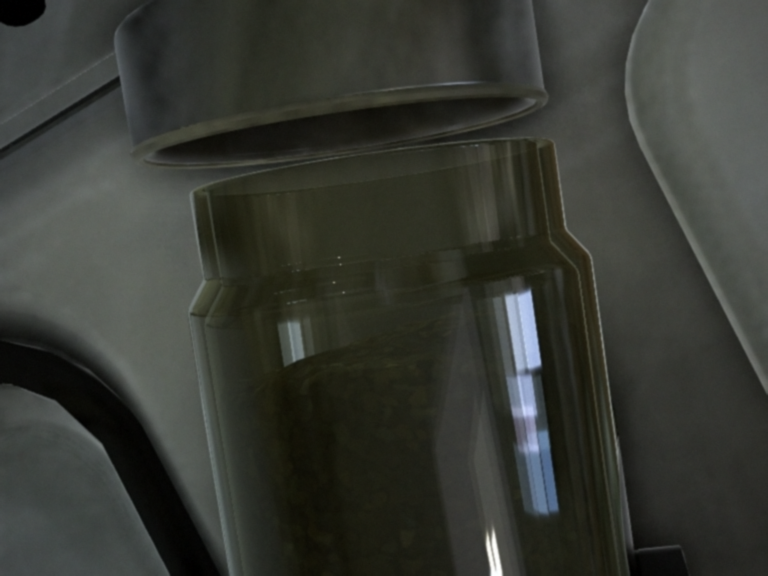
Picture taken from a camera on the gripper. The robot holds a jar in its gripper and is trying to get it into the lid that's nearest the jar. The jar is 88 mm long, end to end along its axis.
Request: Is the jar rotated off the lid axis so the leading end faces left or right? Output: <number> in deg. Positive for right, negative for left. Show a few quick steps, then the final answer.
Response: Leading end at (371, 167)
30 mm back along its center line: (410, 430)
If it were straight, that would be at (411, 429)
The difference has a component of 1.3 px left
At about 8.79 px/mm, that's 1.3 / 8.79 = 0.1 mm
Its tail end leans asin(0.1 / 30) = 0° that way
Answer: 0

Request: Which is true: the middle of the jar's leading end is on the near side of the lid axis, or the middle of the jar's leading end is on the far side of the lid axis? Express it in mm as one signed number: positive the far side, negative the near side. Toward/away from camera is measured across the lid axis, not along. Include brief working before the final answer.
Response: Leading end at (371, 167), lid at (339, 135)
Gap along the axis ≈ 4.1 mm
Pushed straight in, it lands at (365, 131)
Its miss has a component of 0.1 px to the far side
Scale that way ≈ 0.95 px/mm
Offset = 0.1 / 0.95 = 0.1 mm
Answer: +0.1

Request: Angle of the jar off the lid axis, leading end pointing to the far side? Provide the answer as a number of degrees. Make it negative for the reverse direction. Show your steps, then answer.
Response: If it were straight, the jar would be seen about 86° from end-on
It's seen about 85° from end-on
Its tail end leans 86 - 85 = 1° to the near side, so its leading end points to the far side
Answer: +1
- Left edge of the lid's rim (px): (155, 163)
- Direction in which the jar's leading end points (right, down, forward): [-0.15, -0.99, -0.06]
